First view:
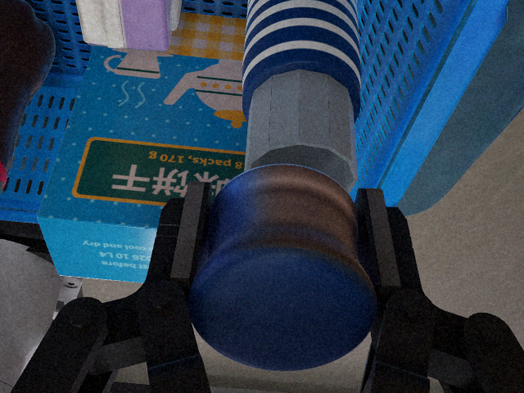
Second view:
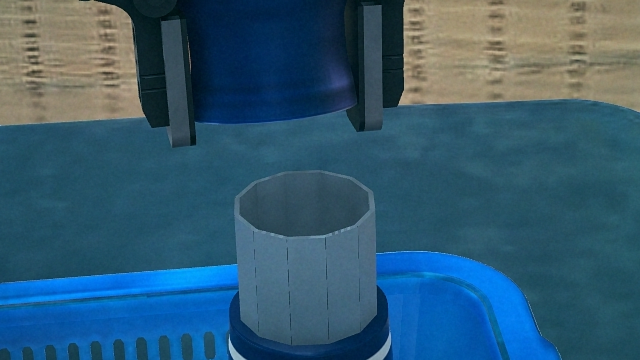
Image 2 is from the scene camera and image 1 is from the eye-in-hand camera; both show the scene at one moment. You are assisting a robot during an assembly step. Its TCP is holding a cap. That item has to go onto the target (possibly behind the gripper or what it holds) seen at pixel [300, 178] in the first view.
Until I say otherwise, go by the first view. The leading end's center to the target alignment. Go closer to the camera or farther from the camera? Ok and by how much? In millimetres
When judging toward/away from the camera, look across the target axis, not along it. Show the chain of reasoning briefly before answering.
The first view: leading end at (283, 225), target at (300, 178)
The second view: leading end at (273, 109), target at (304, 203)
Let g be the gap along the axis, d the offset away from the first view's camera, and s the offset to the right in the first view
s ≈ -5.5 mm
In the first view it looks 14.7 mm out along the axis: 0.8 g + 0.6 d + 0.01 s = 14.7
In the second view it looks 26.5 mm out along the axis: 0.87 g - 0.47 d + 0.11 s = 26.5
Solving: g = 25.8 mm, d = -9.9 mm
So: farther, 9.9 mm

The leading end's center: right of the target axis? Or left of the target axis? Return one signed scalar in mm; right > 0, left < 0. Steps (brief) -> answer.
Leading end at (283, 225), target at (300, 178)
Gap along the axis ≈ 25.7 mm
Pushed straight on, it lands at (284, 161)
Its miss has a component of 15.8 px left
Scale that way ≈ 2.86 px/mm
Offset = 15.8 / 2.86 = 5.5 mm
So: -5.5

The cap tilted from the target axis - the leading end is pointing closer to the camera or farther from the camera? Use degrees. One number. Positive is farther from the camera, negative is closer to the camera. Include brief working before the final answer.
If it were straight, the cap would be seen about 58° from end-on
It's seen about 40° from end-on
Its tail end leans 58 - 40 = 18° closer to the camera, so its leading end points farther from the camera
So: 18
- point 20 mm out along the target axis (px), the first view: (299, 226)
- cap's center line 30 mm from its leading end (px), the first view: (281, 296)
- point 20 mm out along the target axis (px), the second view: (302, 140)
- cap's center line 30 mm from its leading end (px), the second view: (263, 2)
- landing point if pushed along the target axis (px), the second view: (277, 190)
